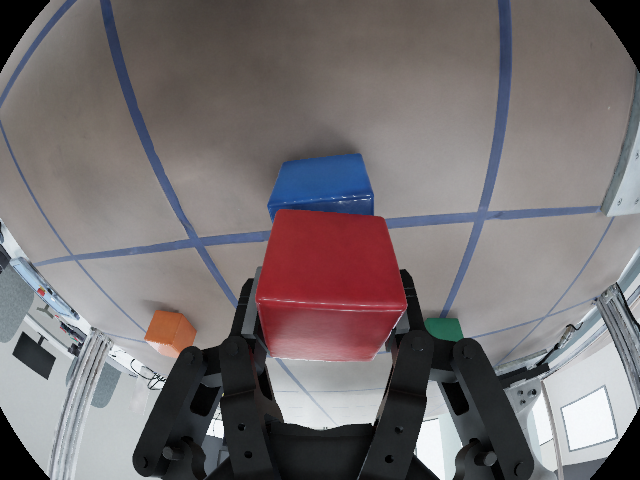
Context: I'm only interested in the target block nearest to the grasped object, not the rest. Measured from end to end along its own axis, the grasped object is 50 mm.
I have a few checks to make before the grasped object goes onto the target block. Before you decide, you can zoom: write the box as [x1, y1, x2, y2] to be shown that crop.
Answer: [210, 160, 480, 430]
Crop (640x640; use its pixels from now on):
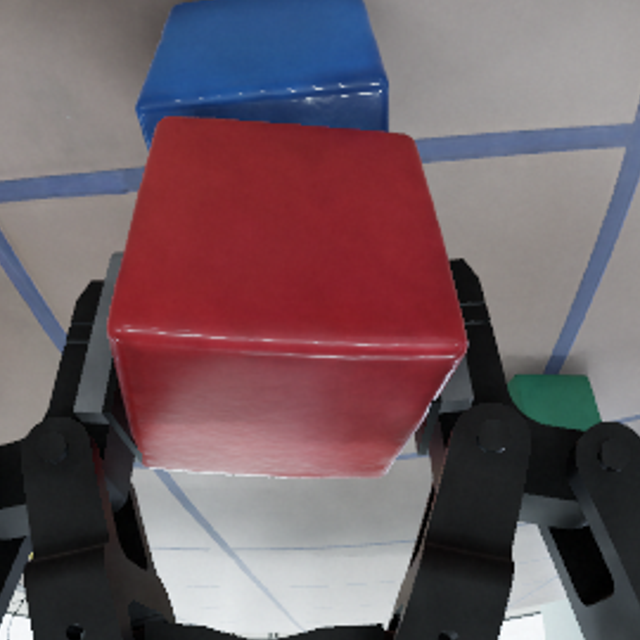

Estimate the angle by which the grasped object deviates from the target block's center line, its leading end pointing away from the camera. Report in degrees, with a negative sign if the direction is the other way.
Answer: 0.2

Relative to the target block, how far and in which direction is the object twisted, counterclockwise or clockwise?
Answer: It's twisted 12.2° clockwise.

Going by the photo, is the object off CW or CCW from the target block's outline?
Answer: It's off 12.2° CW.

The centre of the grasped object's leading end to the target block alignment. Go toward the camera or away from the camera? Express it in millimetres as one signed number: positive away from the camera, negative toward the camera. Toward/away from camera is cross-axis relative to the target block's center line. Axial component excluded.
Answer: -4.1

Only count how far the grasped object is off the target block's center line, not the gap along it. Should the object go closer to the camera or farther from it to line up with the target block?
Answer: Closer

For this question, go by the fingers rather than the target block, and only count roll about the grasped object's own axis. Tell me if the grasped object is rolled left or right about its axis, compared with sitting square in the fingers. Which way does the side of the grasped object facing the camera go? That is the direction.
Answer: right

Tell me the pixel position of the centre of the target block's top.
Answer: [273, 190]

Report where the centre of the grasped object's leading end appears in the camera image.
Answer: [276, 212]

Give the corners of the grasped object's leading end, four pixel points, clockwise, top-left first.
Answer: [159, 109], [414, 129], [365, 289], [167, 276]

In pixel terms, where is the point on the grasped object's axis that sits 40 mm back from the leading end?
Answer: [276, 376]

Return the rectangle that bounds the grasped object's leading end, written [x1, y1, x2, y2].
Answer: [159, 109, 414, 289]

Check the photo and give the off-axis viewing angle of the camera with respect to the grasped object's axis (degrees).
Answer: 43.8°

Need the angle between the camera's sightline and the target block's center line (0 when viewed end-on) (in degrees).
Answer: 41.9°

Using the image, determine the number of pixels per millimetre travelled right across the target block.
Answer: 4.7

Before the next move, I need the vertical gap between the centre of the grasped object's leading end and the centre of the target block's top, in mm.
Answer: 2.2 mm

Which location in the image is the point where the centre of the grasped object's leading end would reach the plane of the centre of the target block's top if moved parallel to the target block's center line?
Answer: [276, 205]

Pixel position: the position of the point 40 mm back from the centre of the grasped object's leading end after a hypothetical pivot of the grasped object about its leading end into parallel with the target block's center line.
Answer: [275, 377]
